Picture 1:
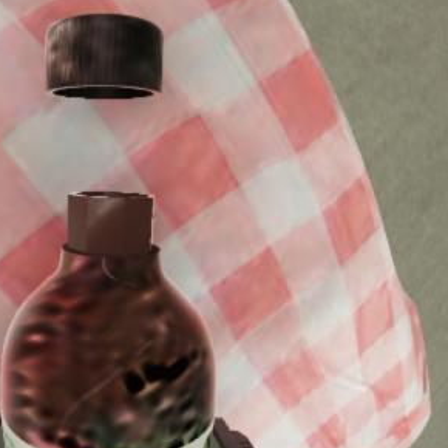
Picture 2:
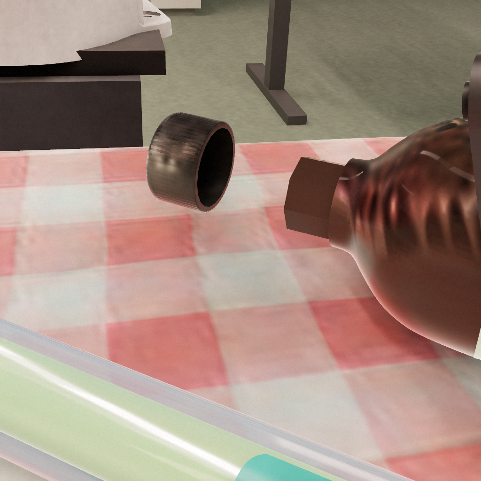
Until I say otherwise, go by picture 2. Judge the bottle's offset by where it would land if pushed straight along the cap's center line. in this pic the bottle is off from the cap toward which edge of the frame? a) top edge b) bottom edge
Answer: b
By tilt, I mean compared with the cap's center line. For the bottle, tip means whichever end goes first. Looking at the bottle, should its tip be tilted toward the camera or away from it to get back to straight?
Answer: toward
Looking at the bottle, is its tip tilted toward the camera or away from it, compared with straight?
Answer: away
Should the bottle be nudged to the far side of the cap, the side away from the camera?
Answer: No
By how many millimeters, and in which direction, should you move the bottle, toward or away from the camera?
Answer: 5 mm toward the camera
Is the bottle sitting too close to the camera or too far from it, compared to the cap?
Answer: Too far
